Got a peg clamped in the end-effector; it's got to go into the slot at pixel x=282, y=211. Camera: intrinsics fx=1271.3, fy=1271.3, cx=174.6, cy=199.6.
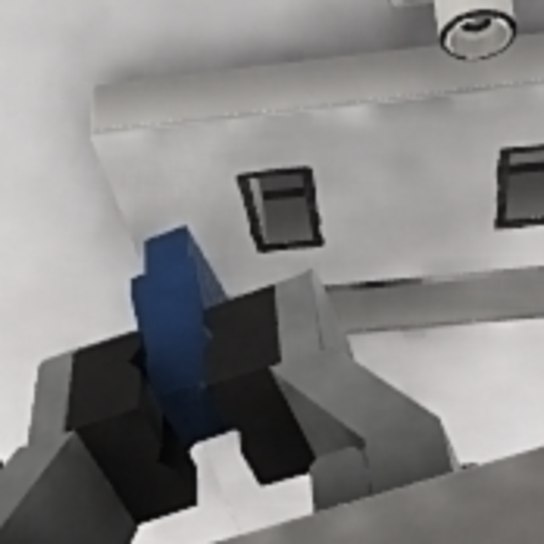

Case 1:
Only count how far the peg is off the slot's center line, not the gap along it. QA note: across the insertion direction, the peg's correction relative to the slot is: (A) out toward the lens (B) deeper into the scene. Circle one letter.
B
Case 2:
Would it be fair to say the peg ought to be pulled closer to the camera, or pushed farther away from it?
pushed
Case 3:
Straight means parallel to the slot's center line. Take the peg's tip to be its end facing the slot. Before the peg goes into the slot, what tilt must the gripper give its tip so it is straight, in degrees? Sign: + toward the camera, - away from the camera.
+21°
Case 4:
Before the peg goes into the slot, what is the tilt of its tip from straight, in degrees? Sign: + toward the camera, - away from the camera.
-21°
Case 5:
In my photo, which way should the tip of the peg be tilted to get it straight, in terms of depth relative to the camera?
Toward the camera
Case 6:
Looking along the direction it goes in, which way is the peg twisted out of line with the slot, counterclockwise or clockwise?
It's twisted 14° counterclockwise out of line.
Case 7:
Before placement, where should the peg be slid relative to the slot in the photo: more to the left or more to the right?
It should be slid more to the right.
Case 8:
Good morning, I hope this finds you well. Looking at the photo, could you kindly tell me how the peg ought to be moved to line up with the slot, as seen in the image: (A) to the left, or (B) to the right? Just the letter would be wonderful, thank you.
B
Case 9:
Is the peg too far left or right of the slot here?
left
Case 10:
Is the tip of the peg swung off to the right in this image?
No.
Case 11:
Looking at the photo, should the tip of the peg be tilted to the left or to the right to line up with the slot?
To the right.
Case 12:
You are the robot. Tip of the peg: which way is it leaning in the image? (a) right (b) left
b
